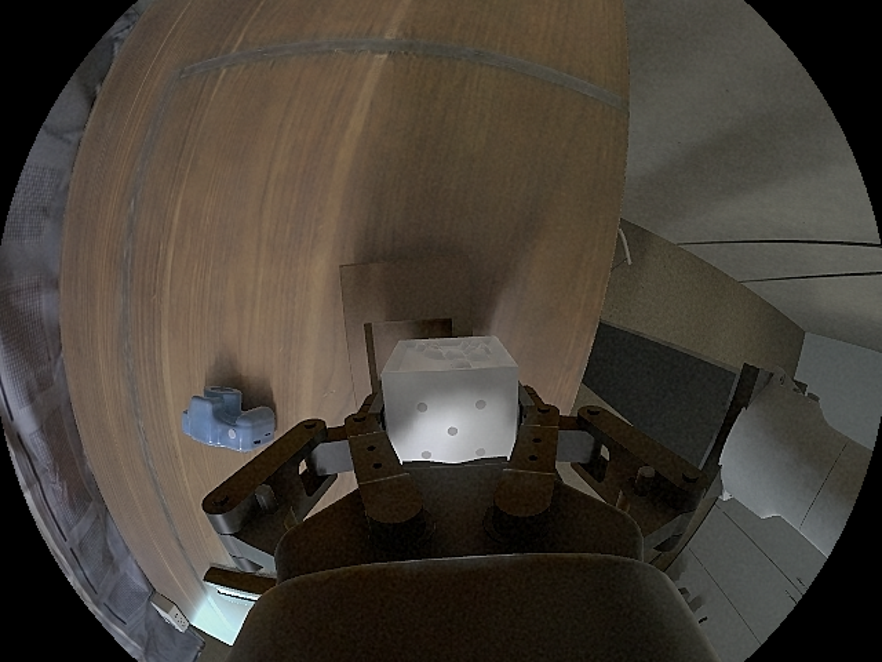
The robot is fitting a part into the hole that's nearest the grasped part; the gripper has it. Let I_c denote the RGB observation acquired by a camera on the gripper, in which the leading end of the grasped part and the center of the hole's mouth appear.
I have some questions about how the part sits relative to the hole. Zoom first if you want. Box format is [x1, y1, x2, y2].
[310, 180, 620, 490]
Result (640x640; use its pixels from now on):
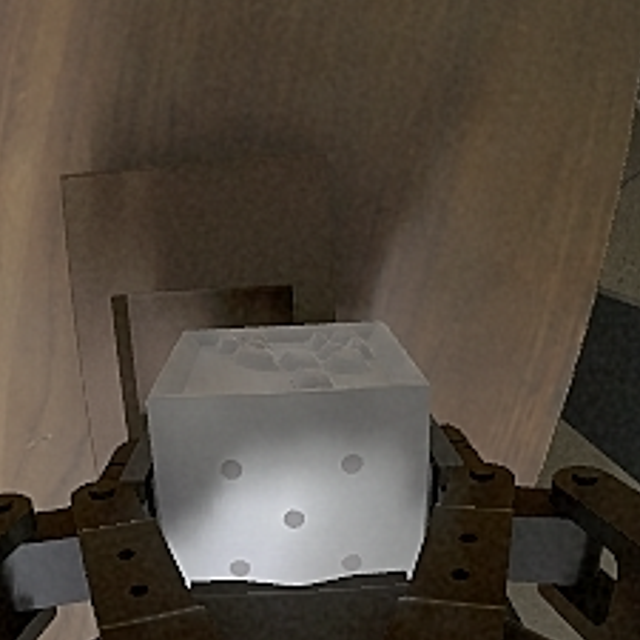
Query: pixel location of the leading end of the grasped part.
(287, 420)
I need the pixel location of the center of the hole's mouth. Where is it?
(208, 379)
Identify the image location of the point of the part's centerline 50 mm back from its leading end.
(293, 513)
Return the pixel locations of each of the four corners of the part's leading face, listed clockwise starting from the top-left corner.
(182, 330), (384, 320), (382, 500), (199, 508)
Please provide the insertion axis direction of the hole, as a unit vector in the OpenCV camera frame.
[0.00, -0.19, 0.98]
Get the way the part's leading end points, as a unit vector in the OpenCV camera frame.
[0.00, -0.21, 0.98]
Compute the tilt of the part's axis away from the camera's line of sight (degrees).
22°
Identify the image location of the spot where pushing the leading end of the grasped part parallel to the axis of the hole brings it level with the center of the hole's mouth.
(285, 397)
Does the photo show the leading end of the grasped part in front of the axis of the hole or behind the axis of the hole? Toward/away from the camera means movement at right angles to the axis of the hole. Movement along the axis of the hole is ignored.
behind
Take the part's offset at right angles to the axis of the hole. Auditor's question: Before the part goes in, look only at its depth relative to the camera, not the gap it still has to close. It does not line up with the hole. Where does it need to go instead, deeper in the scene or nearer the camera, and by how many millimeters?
Nearer the camera, 3 mm
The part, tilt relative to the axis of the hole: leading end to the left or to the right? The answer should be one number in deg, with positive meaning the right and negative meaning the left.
0
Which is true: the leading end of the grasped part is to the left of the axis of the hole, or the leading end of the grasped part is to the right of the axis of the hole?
right
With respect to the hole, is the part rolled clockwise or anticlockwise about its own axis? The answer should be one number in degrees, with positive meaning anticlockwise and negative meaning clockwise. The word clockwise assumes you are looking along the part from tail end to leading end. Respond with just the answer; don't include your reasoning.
-1
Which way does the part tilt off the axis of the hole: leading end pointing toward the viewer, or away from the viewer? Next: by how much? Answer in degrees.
toward, 1°
